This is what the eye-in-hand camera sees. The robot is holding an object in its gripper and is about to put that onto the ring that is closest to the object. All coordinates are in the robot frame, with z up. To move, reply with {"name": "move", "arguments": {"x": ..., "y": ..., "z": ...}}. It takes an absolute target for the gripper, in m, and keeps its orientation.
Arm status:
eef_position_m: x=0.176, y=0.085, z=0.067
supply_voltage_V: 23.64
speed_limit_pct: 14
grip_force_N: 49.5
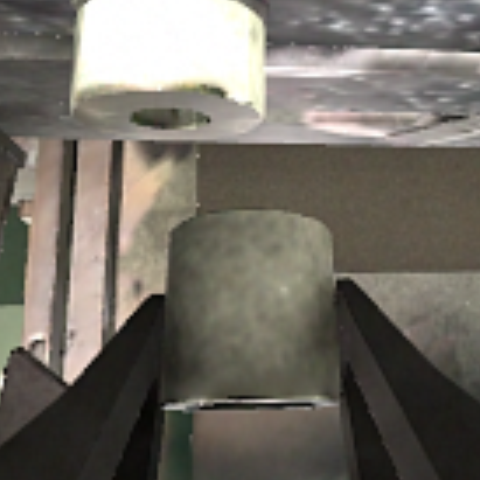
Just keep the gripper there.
{"name": "move", "arguments": {"x": 0.176, "y": 0.085, "z": 0.067}}
